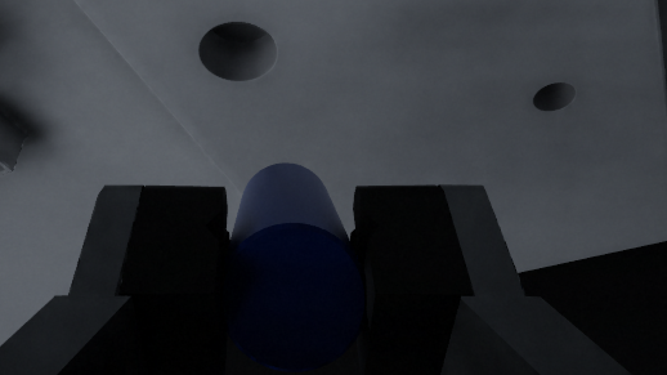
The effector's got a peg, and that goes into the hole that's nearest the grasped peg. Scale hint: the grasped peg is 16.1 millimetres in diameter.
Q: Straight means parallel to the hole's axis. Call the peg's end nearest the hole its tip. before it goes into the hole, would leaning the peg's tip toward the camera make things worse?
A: no
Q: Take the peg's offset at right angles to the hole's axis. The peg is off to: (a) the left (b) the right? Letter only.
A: b
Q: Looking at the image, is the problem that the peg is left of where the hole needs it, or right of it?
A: It's right of it.
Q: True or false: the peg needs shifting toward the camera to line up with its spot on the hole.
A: True
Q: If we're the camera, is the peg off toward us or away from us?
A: away from us
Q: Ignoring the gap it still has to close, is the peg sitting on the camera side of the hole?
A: No
